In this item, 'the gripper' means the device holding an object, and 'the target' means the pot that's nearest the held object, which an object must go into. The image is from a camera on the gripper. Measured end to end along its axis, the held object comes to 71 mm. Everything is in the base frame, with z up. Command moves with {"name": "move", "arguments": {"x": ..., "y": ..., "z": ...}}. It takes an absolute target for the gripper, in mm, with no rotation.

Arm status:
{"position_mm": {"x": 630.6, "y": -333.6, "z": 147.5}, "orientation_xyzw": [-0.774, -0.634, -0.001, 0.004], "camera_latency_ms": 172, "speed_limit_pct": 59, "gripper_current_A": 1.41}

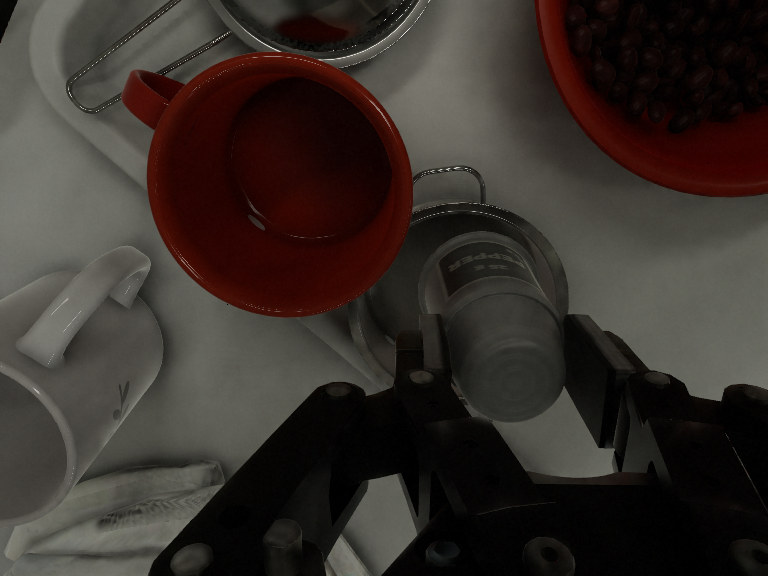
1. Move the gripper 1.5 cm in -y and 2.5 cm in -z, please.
{"name": "move", "arguments": {"x": 630.6, "y": -348.6, "z": 122.5}}
